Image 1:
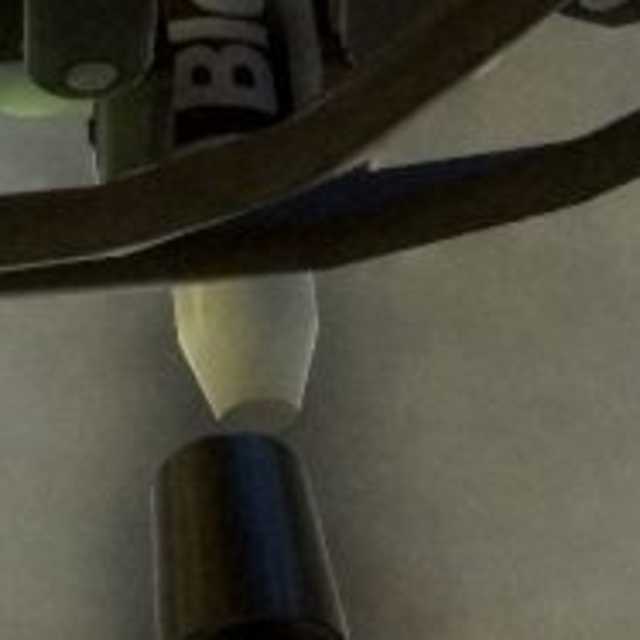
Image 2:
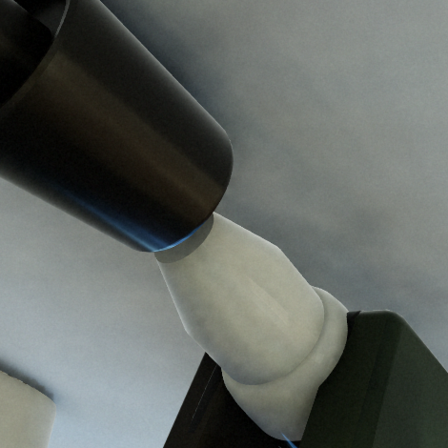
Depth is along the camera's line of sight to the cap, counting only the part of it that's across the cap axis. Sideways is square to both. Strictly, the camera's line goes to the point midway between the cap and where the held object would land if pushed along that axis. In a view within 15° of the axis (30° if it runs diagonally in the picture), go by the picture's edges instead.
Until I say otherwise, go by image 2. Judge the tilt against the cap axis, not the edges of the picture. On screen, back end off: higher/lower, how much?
Lower, 10.6°
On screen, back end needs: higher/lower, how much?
Higher, 10.6°
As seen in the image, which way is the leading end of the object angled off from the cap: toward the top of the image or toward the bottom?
top
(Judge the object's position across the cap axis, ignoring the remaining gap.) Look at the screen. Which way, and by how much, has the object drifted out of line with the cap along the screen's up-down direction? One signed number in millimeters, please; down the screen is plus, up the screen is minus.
+3.6 mm
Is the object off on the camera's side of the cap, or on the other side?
the other side
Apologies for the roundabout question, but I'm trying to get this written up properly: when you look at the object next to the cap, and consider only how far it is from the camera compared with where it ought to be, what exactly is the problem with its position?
It's too far from the camera
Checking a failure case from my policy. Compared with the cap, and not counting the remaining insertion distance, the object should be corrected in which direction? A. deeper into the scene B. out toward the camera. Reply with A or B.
B
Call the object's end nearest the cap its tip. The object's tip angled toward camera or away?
away
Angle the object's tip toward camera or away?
toward
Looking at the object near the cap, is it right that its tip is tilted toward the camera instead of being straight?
No
